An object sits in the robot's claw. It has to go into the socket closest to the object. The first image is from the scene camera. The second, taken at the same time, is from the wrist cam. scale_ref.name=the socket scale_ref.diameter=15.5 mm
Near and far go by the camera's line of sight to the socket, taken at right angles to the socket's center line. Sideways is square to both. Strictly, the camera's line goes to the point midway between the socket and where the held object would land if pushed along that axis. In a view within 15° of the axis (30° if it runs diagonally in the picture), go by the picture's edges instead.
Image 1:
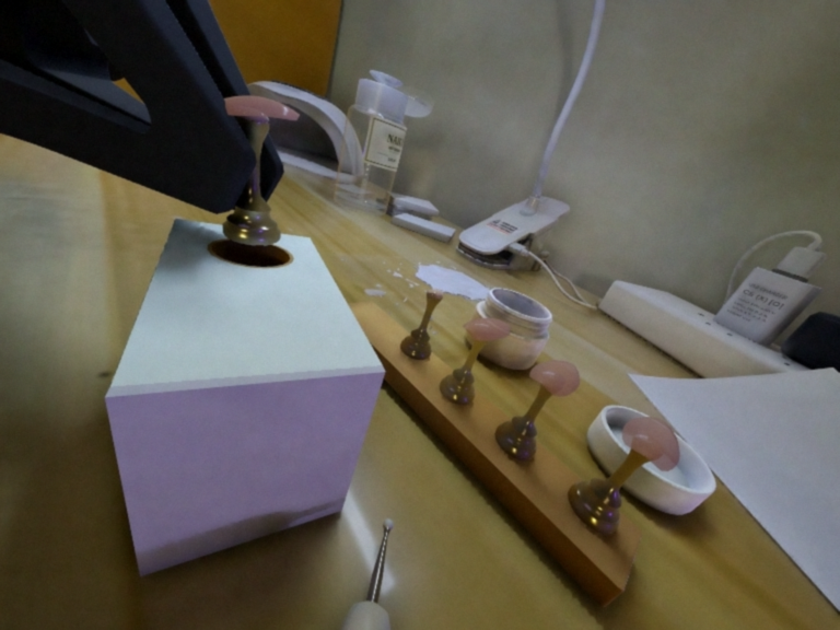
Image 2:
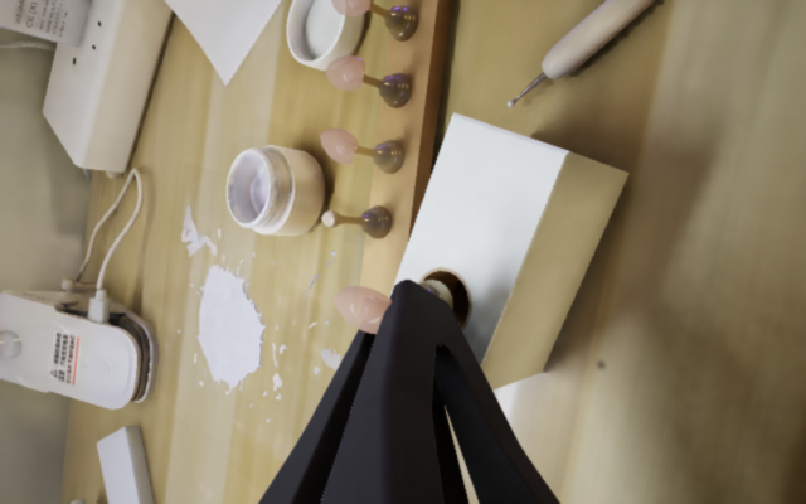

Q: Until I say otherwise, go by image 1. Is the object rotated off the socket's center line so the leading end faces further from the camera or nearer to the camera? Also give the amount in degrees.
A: Further, 2°

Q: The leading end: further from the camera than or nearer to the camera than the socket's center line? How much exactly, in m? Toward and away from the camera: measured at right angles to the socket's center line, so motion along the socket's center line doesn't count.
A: Nearer, 0.0002 m

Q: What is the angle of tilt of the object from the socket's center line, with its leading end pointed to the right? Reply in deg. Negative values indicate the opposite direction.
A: +3

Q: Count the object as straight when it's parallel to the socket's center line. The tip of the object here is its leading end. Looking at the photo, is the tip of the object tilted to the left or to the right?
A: To the right.
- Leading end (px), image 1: (252, 236)
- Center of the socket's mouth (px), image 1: (253, 252)
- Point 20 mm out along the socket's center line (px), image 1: (259, 158)
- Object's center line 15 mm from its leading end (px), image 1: (253, 163)
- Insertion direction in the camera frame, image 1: [-0.29, 0.85, 0.43]
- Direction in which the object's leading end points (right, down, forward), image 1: [-0.27, 0.83, 0.49]
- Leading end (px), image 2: (433, 303)
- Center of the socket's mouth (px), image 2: (441, 303)
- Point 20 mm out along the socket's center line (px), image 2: (386, 309)
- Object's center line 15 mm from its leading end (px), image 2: (394, 307)
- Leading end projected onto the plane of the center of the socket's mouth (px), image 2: (443, 302)
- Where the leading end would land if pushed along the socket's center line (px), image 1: (251, 252)

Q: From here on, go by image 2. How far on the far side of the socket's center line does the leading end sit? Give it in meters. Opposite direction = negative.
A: -0.0004

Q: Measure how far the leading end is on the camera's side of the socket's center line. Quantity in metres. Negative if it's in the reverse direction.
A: +0.0004
